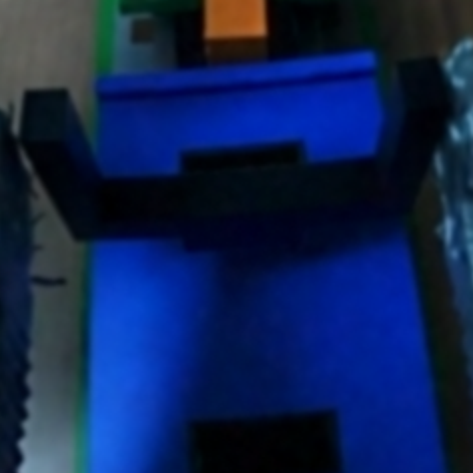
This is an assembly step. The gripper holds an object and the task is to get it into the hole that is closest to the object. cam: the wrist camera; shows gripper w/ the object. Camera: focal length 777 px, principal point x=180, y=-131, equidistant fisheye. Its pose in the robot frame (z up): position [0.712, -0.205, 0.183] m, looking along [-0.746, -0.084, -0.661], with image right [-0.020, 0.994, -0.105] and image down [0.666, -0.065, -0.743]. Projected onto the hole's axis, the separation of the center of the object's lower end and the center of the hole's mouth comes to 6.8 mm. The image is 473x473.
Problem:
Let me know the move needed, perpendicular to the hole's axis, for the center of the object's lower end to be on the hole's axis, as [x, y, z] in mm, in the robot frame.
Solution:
[-14.8, 0.1, 0.0]

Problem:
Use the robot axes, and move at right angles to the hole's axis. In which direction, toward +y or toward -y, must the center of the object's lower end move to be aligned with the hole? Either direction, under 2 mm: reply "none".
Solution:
none

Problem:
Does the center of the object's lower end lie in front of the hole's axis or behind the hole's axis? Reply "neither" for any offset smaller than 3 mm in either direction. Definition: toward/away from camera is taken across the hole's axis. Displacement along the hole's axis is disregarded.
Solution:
In front

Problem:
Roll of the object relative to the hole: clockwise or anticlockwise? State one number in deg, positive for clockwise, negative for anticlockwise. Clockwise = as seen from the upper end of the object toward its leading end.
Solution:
0.0

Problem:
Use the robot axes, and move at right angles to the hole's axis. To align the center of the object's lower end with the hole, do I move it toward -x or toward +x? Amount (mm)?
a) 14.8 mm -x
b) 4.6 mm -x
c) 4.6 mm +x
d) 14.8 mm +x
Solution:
a
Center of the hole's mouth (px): x=243, y=172
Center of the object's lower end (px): x=243, y=232
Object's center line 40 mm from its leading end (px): x=234, y=114
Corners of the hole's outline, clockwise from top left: x=184, y=154, x=299, y=144, x=305, y=190, x=186, y=200
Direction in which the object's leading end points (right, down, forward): [0.10, 0.75, 0.65]
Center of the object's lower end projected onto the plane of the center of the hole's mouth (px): x=245, y=245
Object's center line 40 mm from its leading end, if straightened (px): x=231, y=118
